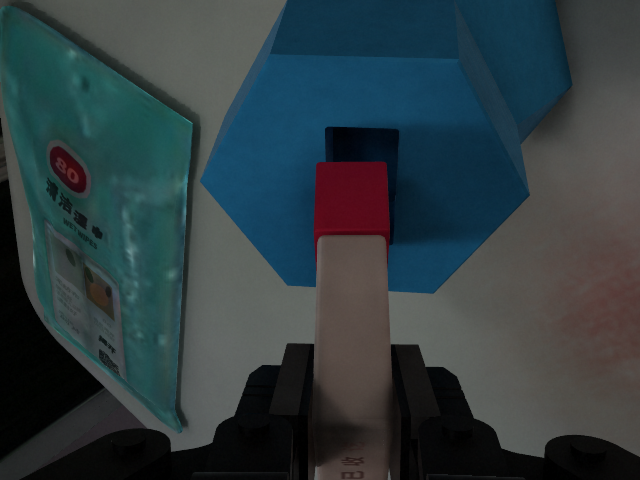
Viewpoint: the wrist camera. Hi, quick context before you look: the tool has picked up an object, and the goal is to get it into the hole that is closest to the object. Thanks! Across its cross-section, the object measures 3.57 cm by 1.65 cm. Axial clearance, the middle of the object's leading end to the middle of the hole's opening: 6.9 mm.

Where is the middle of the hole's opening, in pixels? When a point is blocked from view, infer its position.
[361, 189]
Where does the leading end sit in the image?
[351, 210]
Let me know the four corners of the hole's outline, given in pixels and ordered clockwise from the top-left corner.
[324, 126], [399, 128], [393, 245], [327, 242]
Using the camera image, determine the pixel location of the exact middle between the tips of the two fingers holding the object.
[352, 400]
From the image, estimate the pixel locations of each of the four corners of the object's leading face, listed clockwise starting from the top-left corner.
[315, 161], [386, 160], [381, 253], [320, 253]
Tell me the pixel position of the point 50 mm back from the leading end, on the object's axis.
[352, 392]
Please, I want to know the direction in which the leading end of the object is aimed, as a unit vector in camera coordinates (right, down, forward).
[0.02, -0.79, 0.62]
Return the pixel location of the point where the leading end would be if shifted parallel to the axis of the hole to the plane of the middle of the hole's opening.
[353, 194]
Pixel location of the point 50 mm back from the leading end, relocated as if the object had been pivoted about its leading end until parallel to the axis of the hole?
[333, 366]
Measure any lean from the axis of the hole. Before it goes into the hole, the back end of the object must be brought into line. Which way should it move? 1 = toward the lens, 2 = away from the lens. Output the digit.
1
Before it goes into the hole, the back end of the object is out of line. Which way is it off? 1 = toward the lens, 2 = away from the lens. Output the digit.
2
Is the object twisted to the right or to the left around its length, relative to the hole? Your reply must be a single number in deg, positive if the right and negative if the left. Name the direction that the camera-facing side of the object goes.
0
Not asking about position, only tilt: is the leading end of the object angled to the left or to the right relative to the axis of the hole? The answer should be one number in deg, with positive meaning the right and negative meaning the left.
-5
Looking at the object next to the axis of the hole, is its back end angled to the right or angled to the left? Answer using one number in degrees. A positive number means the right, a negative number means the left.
5
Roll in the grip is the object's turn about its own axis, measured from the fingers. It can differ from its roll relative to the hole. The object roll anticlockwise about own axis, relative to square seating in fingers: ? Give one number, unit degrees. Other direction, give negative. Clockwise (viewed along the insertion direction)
1
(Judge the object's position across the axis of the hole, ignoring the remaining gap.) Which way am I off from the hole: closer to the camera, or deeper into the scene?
Deeper into the scene.
